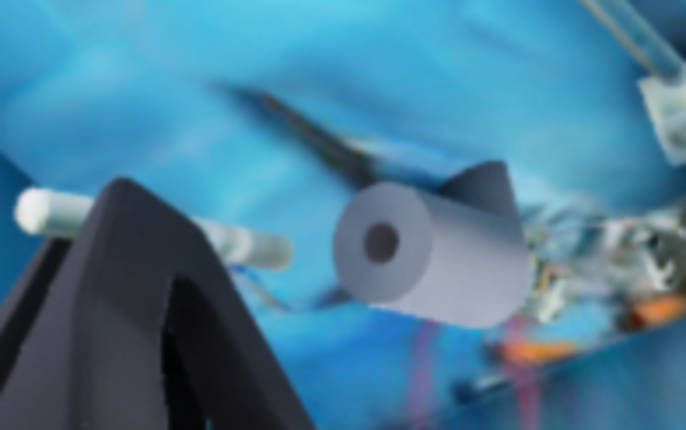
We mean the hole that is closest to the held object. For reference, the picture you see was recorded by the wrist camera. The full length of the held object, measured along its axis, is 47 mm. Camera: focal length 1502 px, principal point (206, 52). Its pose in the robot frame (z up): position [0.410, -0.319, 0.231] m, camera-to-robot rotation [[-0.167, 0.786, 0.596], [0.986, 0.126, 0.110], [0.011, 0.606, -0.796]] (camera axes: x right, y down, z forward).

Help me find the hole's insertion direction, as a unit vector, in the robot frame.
[0.52, 0.75, -0.41]
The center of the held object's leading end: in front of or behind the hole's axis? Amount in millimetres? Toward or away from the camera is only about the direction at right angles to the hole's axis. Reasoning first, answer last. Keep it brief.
Leading end at (280, 253), hole at (381, 243)
Gap along the axis ≈ 25.2 mm
Pushed straight in, it lands at (386, 280)
Its miss has a component of 14.6 px toward the viewer
Scale that way ≈ 5.6 px/mm
Offset = 14.6 / 5.6 = 2.6 mm
So: 2.6 mm in front
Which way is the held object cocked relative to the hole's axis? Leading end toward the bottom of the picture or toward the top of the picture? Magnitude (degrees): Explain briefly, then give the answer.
Leading end at (280, 253)
30 mm back along its center line: (131, 227)
If it were straight, that would be at (125, 214)
The difference has a component of 11.4 px toward the bottom of the picture
At about 8.42 px/mm, that's 11.4 / 8.42 = 1.4 mm
Its rear end leans asin(1.4 / 30) = 3° that way, so its leading end points toward the top of the picture
So: 3° up
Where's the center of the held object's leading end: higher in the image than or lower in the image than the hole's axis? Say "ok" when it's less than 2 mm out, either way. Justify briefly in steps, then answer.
Leading end at (280, 253), hole at (381, 243)
Gap along the axis ≈ 25.2 mm
Pushed straight in, it lands at (386, 280)
Its miss has a component of 34.5 px toward the bottom of the picture
Scale that way ≈ 6.84 px/mm
Offset = 34.5 / 6.84 = 5.0 mm
So: Lower
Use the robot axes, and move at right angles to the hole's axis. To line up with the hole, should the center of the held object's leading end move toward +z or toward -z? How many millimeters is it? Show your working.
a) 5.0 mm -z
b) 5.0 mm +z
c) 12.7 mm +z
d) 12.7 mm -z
Move toward the bottom of the picture ≈ -5.1 mm, along [0.74, -0.14, 0.66]
Move away from the viewer ≈ 2.6 mm, along [0.44, -0.64, -0.63]
z: -5.1 × 0.66 + 2.6 × -0.63 = -5.0 mm
So: a
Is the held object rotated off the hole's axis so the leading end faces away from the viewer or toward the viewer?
Away
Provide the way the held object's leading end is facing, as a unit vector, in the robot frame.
[0.50, 0.73, -0.47]
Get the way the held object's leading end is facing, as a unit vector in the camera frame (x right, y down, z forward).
[0.63, 0.20, 0.75]
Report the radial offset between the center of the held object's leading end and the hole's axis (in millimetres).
5.7
